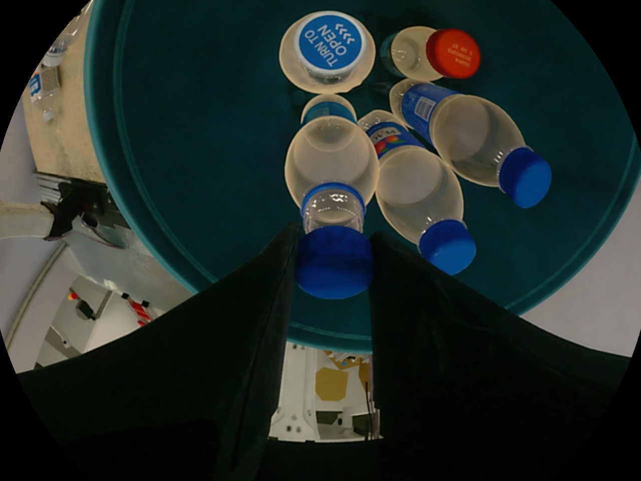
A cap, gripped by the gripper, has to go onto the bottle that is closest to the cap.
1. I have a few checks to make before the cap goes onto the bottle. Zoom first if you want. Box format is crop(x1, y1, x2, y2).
crop(260, 160, 400, 300)
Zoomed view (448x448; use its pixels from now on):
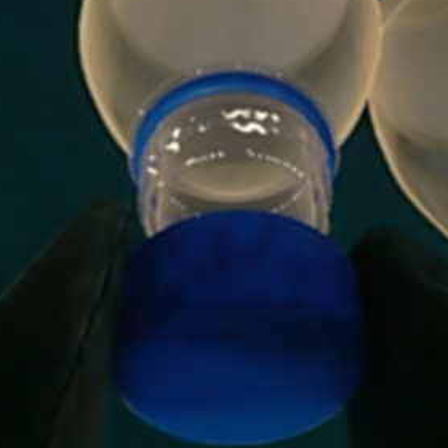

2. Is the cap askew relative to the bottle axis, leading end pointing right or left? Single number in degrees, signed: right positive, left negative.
-1.0

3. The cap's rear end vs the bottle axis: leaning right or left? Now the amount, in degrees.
Right, 1.0 degrees

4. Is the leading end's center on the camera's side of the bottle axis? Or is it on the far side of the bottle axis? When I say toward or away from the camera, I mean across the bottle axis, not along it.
Far side

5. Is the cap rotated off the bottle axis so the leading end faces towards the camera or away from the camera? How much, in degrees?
Towards, 1.0 degrees

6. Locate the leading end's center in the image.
(236, 301)

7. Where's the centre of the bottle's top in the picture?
(236, 224)

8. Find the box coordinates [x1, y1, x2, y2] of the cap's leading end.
[115, 208, 356, 373]

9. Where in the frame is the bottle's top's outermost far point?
(238, 288)

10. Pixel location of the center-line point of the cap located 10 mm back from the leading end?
(239, 364)

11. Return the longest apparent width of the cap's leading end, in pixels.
242 px

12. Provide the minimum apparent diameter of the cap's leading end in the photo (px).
164 px

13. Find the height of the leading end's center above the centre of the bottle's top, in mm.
12.4 mm

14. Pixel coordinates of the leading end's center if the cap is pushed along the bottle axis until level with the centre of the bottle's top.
(234, 235)

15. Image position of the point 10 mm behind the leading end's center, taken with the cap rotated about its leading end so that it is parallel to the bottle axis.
(237, 363)
